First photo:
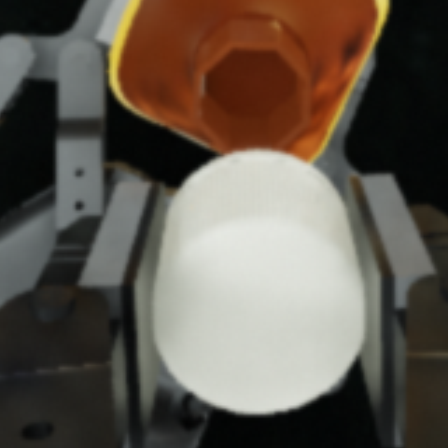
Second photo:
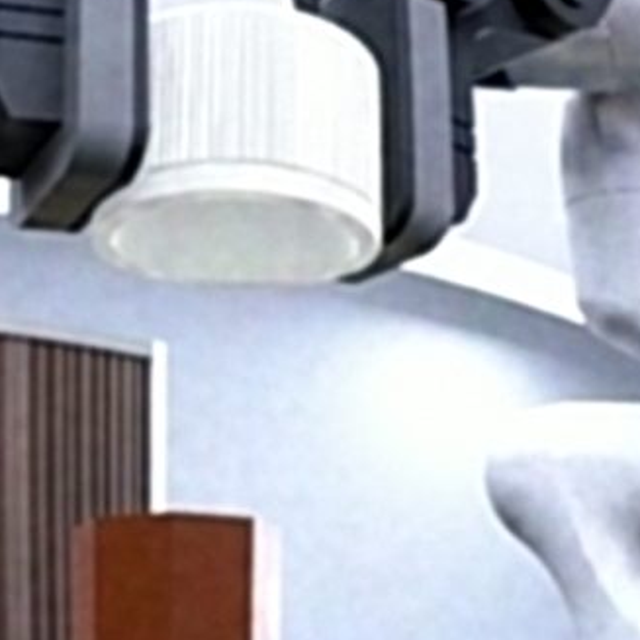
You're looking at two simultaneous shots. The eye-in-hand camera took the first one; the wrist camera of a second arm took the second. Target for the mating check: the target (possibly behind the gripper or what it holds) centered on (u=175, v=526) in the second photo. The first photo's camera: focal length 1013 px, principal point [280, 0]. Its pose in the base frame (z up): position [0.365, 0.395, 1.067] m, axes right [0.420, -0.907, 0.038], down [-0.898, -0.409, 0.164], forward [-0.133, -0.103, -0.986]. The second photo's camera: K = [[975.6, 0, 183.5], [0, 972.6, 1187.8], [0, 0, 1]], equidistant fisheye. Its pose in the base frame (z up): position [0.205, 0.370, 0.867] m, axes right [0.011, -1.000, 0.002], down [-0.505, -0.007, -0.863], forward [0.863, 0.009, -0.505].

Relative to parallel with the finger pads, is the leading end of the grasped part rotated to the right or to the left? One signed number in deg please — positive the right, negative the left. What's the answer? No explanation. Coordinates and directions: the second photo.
0

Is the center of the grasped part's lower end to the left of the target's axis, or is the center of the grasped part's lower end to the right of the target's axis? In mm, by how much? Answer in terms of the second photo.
Right, 6.3 mm

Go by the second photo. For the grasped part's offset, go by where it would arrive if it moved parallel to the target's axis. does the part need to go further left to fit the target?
yes

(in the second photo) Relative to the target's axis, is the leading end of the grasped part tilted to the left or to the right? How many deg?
Left, 1°

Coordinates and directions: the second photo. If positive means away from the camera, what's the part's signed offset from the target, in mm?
-12.3 mm

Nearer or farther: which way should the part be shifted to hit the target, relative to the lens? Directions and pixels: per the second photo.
Farther

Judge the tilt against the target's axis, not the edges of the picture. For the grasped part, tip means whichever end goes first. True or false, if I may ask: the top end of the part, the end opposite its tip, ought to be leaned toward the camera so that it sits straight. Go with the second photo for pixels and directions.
False

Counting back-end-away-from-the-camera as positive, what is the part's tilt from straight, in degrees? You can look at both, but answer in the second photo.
-2 degrees
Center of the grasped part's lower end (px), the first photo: [257, 237]
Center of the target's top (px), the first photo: [251, 99]
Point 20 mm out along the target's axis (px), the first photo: [252, 131]
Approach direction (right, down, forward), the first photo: [-0.04, -0.16, 0.99]
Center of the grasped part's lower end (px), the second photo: [235, 244]
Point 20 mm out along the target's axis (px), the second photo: [175, 369]
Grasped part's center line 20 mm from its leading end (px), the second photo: [237, 100]
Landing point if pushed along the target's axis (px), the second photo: [234, 510]
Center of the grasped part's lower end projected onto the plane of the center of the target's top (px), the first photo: [254, 171]

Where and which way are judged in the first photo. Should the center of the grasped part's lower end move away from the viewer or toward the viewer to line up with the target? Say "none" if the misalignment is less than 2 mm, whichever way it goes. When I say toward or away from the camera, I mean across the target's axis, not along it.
Toward

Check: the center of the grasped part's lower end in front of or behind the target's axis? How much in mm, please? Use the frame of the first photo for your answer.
Behind, 13.8 mm
